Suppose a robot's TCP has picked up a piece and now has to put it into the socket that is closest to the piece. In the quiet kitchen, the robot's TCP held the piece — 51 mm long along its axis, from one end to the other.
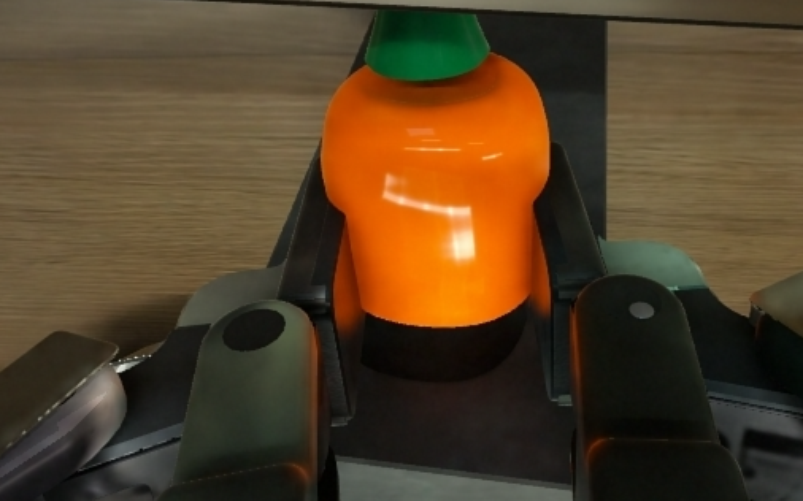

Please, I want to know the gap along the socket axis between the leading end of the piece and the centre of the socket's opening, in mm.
20.0
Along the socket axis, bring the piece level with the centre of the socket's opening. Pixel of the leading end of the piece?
x=450, y=331
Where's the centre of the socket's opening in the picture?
x=433, y=297
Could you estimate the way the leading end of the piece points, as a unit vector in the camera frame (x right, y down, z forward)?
[0.05, 0.86, 0.50]
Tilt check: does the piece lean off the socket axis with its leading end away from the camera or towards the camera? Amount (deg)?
11.6° towards
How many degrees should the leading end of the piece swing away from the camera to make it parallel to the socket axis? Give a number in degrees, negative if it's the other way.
11.6
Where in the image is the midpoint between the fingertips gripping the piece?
x=441, y=204
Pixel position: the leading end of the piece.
x=444, y=263
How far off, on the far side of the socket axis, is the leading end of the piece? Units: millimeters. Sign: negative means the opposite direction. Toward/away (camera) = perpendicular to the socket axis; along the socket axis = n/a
-7.9
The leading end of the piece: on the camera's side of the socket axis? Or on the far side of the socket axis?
Camera's side
